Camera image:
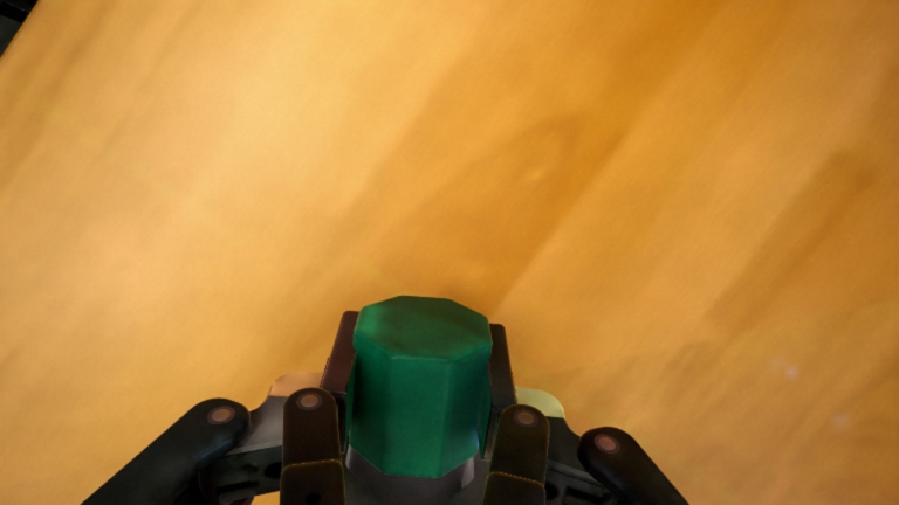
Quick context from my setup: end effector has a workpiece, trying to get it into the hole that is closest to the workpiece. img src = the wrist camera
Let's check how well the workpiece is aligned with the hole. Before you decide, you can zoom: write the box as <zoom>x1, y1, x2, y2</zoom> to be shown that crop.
<zoom>310, 235, 580, 505</zoom>
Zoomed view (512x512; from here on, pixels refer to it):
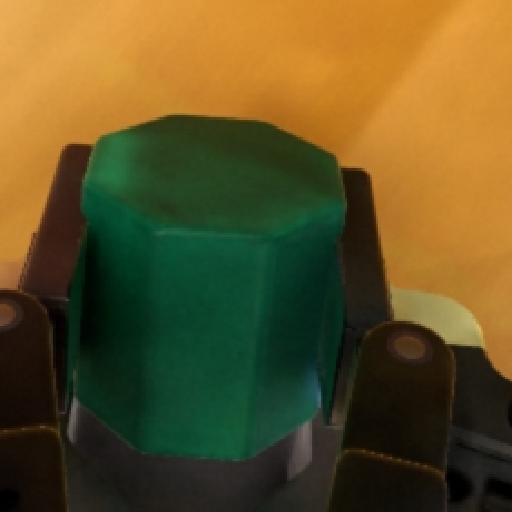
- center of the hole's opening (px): (193, 407)
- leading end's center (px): (198, 377)
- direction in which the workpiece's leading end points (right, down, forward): [-0.09, 0.94, 0.34]
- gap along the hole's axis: 7.1 mm
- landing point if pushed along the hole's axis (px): (193, 406)
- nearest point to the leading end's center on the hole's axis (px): (198, 378)
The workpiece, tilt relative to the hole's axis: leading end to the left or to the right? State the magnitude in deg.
right, 4°
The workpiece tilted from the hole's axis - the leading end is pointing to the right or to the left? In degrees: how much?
right, 4°
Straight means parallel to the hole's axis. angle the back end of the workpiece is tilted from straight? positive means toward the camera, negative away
-12°
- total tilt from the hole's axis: 13°
